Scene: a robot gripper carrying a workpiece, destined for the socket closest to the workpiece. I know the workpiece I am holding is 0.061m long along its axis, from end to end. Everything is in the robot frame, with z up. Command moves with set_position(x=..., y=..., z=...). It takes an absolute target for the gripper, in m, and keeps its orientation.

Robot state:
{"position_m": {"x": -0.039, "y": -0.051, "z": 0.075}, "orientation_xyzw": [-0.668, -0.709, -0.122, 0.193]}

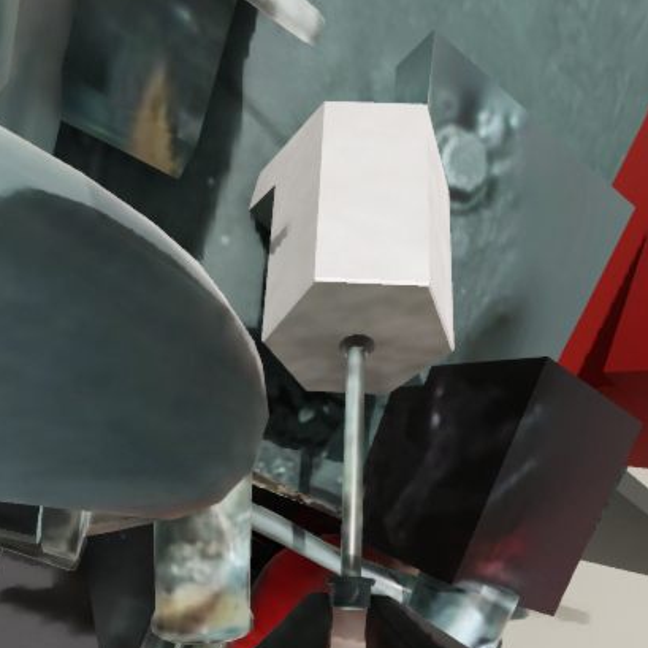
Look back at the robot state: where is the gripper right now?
{"x": -0.039, "y": -0.051, "z": 0.075}
